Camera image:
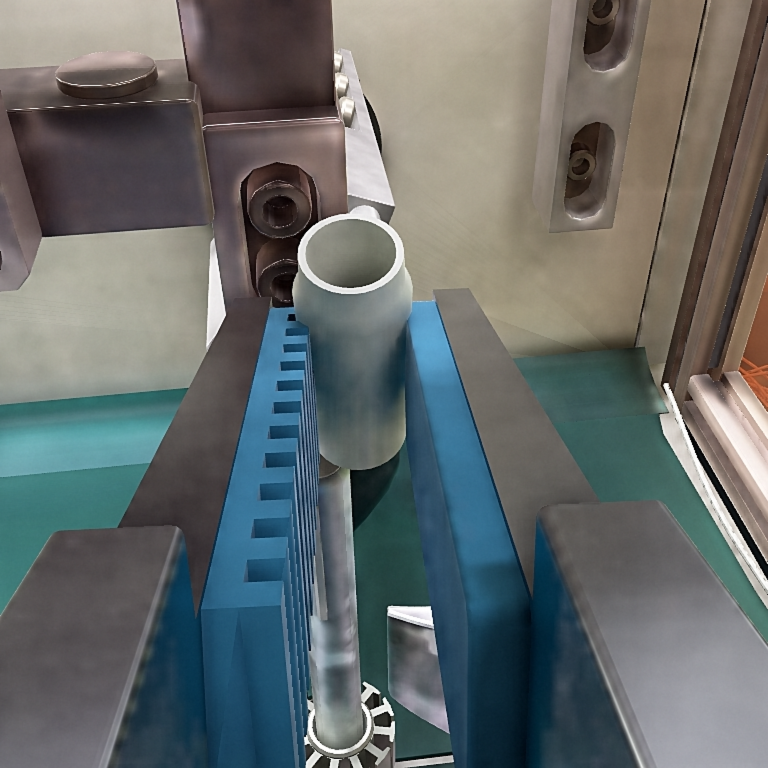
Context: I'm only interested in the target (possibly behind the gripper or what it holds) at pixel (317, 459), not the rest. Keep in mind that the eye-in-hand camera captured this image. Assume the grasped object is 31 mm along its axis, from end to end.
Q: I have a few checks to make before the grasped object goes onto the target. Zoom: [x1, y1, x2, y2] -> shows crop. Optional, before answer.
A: [180, 100, 640, 560]
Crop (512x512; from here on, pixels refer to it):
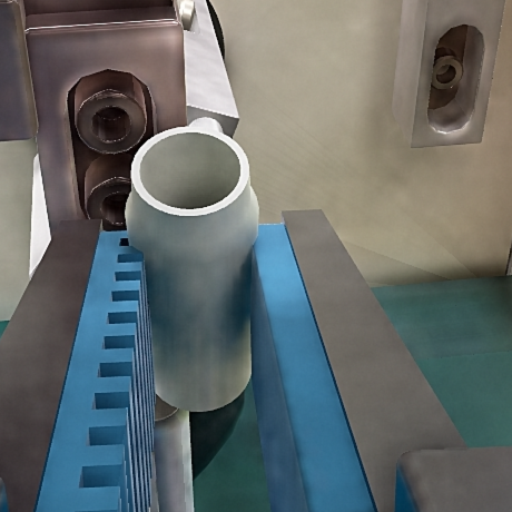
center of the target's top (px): [153, 400]
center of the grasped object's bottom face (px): [199, 366]
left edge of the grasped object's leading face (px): [145, 370]
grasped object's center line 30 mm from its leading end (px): [190, 173]
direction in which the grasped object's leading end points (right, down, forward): [0.00, 0.54, 0.84]
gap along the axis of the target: 4.2 mm
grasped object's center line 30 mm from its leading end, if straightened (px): [188, 103]
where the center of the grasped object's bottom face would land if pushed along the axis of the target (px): [200, 395]
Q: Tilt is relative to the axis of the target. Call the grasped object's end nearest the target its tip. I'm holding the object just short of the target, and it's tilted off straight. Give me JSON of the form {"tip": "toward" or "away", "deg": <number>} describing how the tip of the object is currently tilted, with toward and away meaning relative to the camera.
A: {"tip": "away", "deg": 18}
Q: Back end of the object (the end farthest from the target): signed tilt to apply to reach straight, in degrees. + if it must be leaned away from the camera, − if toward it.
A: 18°
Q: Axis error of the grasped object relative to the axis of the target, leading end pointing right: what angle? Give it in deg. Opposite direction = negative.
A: 1
